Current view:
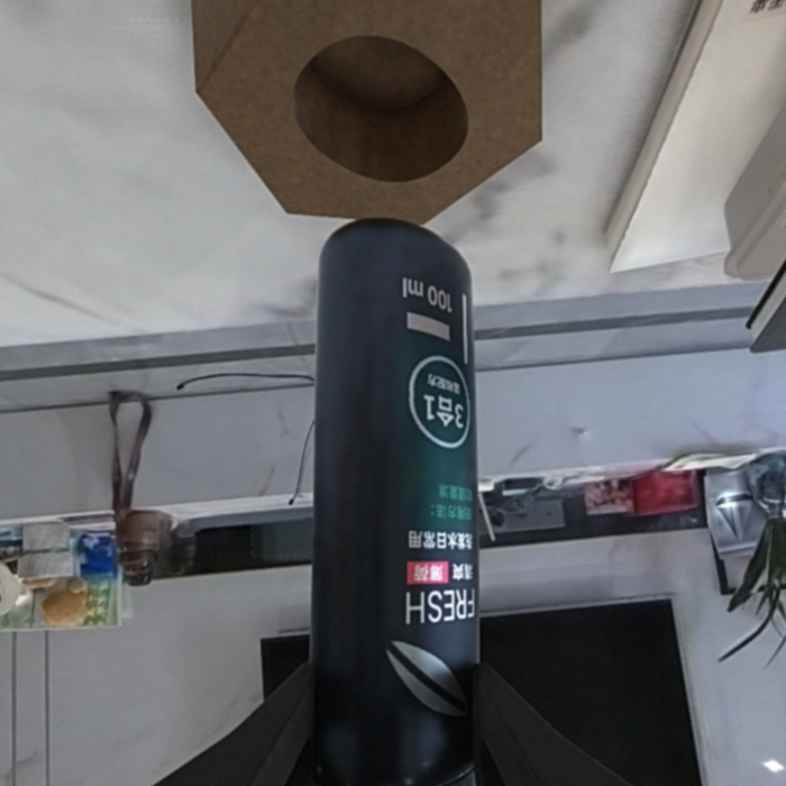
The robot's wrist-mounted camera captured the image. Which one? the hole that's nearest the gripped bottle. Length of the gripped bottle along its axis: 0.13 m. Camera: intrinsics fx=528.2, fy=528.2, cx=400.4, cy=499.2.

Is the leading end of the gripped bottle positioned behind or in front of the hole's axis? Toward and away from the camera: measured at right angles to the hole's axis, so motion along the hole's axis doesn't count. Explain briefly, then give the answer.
Leading end at (397, 257), hole at (384, 120)
Gap along the axis ≈ 30.9 mm
Pushed straight in, it lands at (385, 138)
Its miss has a component of 17.8 px away from the viewer
Scale that way ≈ 3.51 px/mm
Offset = 17.8 / 3.51 = 5.1 mm
=> behind
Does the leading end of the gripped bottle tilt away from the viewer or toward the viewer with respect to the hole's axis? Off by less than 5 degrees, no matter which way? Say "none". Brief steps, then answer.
If it were straight, the gripped bottle would be seen about 58° from end-on
It's seen about 59° from end-on
Its back end leans 59 - 58 = 1° away from the viewer, so its leading end points toward the viewer
=> none
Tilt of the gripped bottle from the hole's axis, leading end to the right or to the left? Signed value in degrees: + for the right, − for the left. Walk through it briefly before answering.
Leading end at (397, 257)
50 mm back along its center line: (397, 469)
If it were straight, that would be at (419, 467)
The difference has a component of 21.6 px to the left
At about 4.53 px/mm, that's 21.6 / 4.53 = 4.8 mm
Its back end leans asin(4.8 / 50) = 6° that way, so its leading end points to the right
=> +6
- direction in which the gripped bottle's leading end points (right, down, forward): [0.00, -0.99, 0.12]
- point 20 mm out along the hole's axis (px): (392, 199)
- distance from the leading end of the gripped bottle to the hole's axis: 5.1 mm
